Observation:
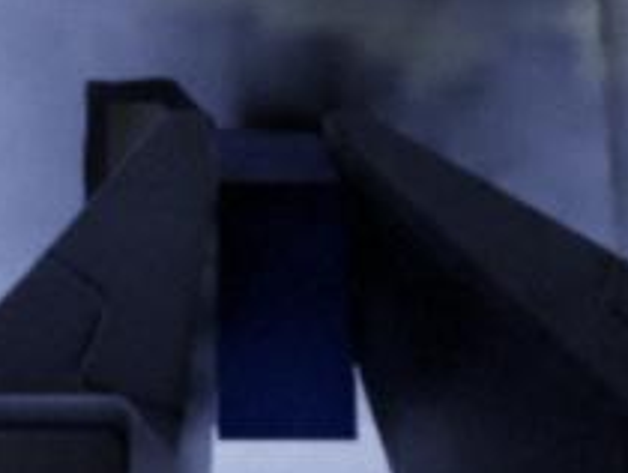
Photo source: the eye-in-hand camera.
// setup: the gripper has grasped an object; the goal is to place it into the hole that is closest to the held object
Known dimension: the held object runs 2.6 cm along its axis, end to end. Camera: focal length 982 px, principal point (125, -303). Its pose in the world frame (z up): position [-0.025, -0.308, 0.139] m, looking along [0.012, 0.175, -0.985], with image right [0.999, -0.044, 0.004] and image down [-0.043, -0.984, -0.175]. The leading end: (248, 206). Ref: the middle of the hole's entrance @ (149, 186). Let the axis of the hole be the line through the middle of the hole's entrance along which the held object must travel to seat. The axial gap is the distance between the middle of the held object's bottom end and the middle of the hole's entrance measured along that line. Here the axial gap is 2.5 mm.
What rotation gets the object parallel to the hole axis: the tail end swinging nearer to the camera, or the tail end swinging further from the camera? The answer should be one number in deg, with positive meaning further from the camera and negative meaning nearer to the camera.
-1
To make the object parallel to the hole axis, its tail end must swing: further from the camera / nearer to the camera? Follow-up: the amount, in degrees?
Nearer, 1°
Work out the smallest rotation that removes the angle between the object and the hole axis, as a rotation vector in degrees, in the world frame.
[-1, 0, 0]
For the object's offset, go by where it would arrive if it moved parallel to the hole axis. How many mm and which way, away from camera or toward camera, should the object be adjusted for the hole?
4.0 mm toward the camera.
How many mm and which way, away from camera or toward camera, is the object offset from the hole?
4.0 mm away from the camera.
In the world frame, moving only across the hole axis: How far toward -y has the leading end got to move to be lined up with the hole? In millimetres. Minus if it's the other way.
-1.9
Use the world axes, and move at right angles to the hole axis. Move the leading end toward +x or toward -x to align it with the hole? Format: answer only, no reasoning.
-x
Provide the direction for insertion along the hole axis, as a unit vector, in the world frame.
[0.00, 0.00, -1.00]
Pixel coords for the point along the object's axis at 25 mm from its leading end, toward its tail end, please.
(282, 303)
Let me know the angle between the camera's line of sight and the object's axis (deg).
19°
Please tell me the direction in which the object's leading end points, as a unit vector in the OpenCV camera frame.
[0.00, 0.16, 0.99]
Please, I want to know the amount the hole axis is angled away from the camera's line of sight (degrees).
16°
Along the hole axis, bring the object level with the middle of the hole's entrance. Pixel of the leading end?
(245, 198)
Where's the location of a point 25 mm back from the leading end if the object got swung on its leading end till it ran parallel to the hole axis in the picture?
(283, 299)
